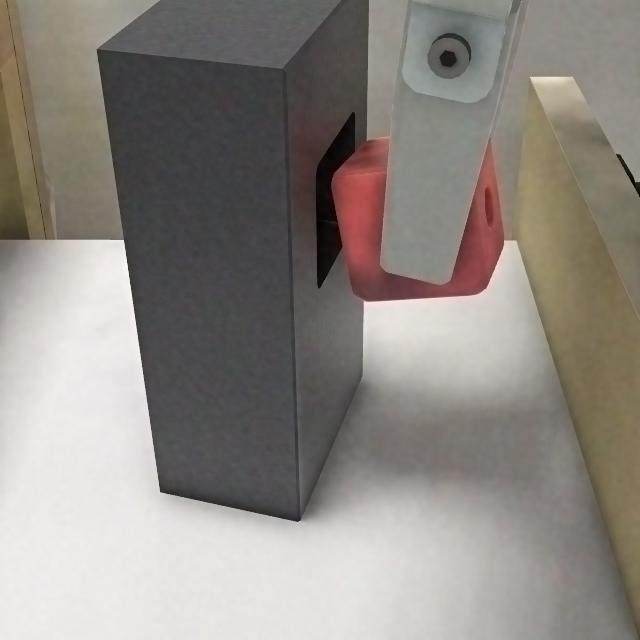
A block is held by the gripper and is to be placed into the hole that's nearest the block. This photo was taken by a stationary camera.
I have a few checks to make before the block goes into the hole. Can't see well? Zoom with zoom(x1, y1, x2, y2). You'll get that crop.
zoom(180, 0, 560, 380)
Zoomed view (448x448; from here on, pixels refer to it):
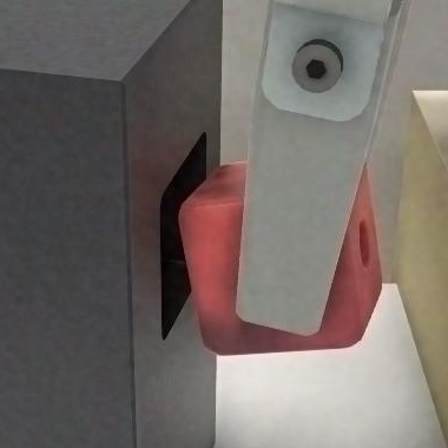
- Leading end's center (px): [208, 258]
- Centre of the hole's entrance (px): [184, 235]
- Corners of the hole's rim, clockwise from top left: [206, 126], [205, 265], [161, 346], [159, 198]
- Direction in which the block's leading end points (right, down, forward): [-0.93, 0.05, 0.35]
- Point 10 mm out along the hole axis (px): [230, 241]
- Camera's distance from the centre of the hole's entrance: 25.5 cm
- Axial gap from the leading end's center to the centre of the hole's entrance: 5.5 mm
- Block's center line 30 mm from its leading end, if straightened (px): [349, 278]
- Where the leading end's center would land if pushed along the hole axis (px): [183, 255]
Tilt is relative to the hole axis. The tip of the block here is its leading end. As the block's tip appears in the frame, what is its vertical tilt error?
Tip tilted down
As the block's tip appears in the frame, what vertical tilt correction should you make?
Tip tilted up
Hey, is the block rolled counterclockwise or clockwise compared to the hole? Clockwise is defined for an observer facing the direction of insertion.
Clockwise
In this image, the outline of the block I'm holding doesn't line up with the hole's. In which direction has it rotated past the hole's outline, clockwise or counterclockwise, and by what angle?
Clockwise, 10°.
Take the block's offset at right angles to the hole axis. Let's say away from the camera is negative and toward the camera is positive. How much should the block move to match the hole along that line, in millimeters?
+1.6 mm
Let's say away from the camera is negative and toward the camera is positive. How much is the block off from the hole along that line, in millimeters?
-1.6 mm
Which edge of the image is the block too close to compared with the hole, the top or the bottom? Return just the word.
bottom
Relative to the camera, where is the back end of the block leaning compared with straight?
Toward the camera
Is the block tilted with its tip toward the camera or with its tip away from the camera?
It's tilted 6° with its tip away from the camera.
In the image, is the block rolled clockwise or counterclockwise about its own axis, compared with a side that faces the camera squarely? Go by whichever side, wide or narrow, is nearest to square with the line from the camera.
Counterclockwise
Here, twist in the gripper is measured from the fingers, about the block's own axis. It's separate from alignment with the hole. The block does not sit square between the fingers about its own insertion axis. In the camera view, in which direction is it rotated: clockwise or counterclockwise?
Clockwise
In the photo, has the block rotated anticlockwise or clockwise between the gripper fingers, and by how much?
It has rotated 8° clockwise between the fingers.
